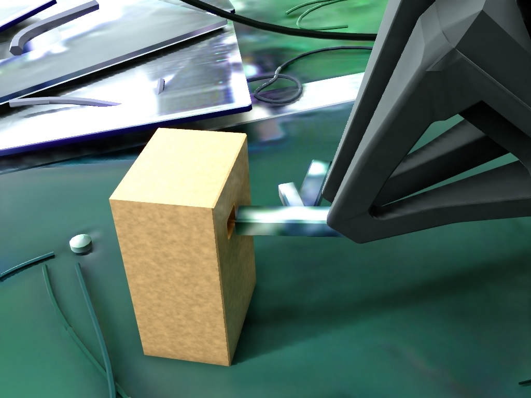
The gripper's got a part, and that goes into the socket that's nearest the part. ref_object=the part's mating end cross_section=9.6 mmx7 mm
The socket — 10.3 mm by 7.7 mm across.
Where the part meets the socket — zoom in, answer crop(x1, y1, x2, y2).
crop(200, 120, 340, 260)
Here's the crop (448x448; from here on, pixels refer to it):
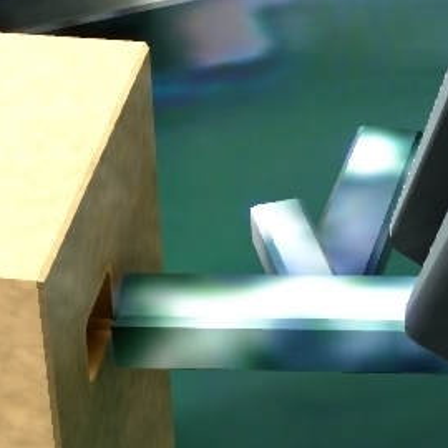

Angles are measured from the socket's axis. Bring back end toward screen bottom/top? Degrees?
Toward screen bottom, 2°

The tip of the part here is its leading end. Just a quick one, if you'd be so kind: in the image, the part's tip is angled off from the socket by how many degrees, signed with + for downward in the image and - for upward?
+2°

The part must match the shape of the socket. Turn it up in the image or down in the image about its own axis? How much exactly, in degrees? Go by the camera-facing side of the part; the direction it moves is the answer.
up, 1°

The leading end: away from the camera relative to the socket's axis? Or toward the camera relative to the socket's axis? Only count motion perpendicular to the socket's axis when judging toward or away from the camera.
away

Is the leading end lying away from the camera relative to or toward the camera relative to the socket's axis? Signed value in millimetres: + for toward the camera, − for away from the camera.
-5.0

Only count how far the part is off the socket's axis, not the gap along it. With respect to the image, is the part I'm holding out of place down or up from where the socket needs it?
up

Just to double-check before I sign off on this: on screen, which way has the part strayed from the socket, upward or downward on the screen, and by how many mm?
Upward, 0.9 mm

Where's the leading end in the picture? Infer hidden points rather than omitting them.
(117, 319)

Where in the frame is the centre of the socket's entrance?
(99, 326)

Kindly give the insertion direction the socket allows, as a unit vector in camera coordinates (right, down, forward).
[-0.98, -0.08, 0.18]

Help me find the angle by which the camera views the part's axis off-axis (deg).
77°

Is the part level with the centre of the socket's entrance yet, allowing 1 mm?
yes

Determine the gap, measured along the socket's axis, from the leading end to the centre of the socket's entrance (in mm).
0.7 mm

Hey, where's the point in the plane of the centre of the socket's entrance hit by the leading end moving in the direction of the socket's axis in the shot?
(111, 319)

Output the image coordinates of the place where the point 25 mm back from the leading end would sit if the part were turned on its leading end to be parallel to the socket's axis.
(352, 341)

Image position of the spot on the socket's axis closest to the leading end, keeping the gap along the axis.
(106, 327)

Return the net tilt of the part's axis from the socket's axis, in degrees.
2°
